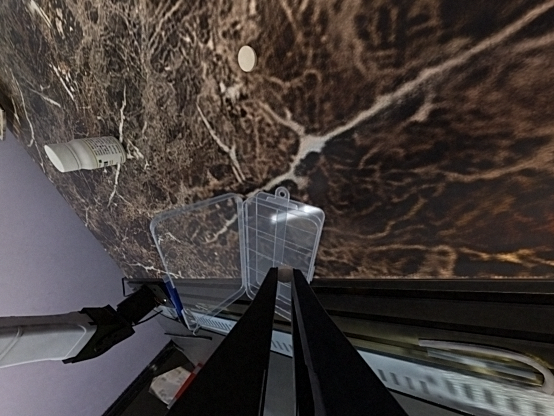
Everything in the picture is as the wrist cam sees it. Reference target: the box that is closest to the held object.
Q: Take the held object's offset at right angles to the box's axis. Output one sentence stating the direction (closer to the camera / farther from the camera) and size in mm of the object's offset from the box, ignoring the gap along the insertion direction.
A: The object is 39.1 mm closer to the camera.

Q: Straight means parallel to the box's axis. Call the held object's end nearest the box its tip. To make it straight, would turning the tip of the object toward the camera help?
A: Yes

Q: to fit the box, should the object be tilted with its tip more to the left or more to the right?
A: right

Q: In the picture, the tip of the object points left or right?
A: left
